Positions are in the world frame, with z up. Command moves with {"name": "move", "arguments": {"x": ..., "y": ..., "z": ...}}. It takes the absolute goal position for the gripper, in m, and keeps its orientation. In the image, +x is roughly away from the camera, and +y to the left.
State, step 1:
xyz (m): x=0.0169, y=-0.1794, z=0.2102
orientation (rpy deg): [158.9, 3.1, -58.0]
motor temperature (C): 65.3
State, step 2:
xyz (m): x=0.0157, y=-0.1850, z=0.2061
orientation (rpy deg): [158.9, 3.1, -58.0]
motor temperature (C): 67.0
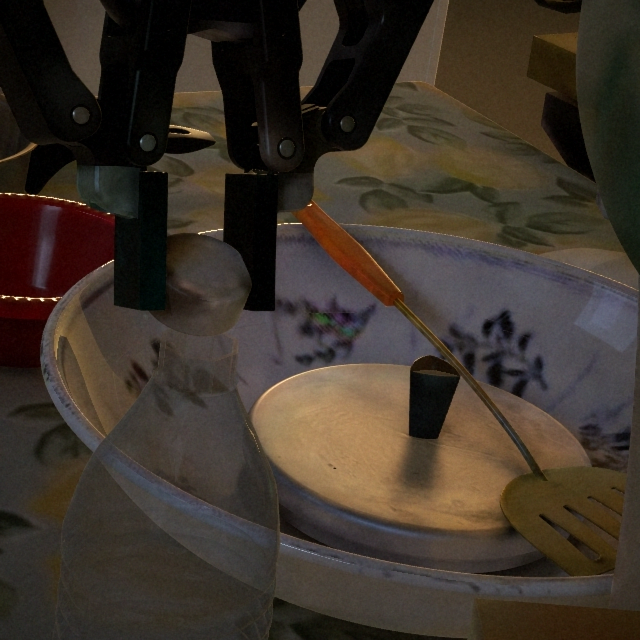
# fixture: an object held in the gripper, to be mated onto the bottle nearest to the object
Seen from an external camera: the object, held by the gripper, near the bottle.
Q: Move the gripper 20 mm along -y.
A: {"name": "move", "arguments": {"x": 0.0157, "y": -0.2050, "z": 0.2061}}
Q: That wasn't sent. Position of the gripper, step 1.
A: x=0.0169, y=-0.1794, z=0.2102
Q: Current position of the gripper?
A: x=0.0157, y=-0.1850, z=0.2061
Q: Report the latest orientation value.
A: [158.9, 3.1, -58.0]
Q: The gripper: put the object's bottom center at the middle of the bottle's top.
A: {"name": "move", "arguments": {"x": 0.0209, "y": -0.1882, "z": 0.1923}}
